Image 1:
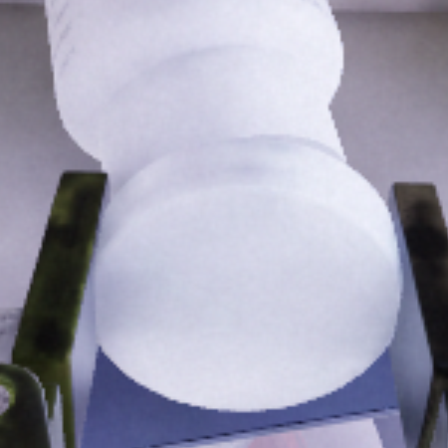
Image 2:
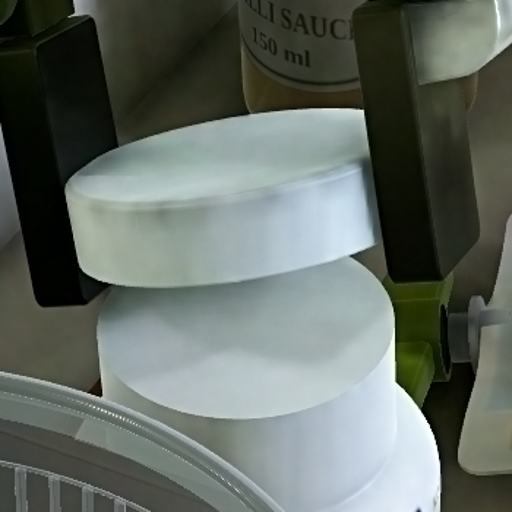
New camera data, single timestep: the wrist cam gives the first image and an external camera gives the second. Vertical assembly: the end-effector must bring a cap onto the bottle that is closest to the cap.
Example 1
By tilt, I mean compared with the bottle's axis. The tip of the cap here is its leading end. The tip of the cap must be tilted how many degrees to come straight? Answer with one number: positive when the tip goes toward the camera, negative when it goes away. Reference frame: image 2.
-22°

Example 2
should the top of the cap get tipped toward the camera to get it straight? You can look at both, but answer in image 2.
yes

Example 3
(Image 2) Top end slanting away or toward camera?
away

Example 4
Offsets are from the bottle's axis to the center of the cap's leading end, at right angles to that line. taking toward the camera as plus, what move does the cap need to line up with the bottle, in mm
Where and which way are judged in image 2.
+4.6 mm

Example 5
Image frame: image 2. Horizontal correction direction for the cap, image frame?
left

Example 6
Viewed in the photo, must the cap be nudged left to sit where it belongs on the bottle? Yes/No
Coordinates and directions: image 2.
Yes

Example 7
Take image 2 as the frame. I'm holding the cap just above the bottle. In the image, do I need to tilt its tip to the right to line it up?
No

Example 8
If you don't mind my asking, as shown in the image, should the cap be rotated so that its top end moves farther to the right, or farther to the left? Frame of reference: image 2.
Its top end should move 7° farther to the right.

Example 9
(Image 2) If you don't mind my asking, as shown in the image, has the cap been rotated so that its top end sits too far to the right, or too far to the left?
Its top end sits 7° too far to the left.
